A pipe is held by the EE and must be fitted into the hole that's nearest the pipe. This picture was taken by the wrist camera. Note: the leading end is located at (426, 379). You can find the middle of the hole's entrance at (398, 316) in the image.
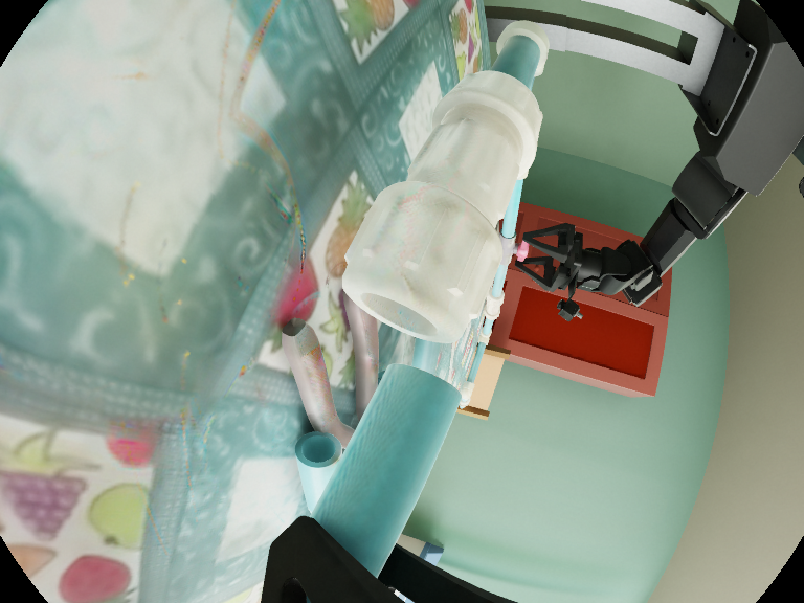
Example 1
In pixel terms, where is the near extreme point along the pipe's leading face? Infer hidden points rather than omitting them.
(434, 369)
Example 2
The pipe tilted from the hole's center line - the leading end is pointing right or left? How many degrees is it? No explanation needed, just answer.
Right, 1°
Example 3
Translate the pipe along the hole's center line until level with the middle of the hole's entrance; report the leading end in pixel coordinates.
(443, 340)
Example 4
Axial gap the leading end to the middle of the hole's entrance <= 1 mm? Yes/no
No
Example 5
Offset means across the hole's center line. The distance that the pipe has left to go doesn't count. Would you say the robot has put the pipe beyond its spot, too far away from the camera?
Yes
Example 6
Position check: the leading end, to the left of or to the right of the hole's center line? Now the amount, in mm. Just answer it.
Right, 13.6 mm
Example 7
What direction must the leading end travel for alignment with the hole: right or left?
Left
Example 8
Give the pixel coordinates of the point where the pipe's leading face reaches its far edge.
(419, 387)
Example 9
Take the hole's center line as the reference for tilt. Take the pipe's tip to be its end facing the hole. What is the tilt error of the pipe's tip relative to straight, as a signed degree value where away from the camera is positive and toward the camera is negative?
+10°
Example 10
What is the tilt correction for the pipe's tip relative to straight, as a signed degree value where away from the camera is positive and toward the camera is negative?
-10°
